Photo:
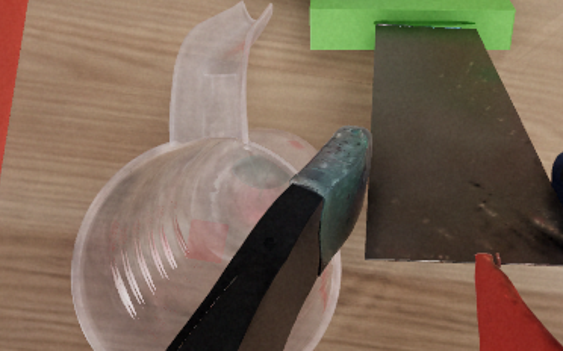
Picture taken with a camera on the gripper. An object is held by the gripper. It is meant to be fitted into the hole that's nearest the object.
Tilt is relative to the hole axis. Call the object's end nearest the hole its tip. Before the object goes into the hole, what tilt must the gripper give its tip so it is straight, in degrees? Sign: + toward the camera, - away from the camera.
+10°
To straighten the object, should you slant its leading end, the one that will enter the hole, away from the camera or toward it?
toward
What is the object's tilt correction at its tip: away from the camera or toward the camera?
The tip needs 10° toward the camera.
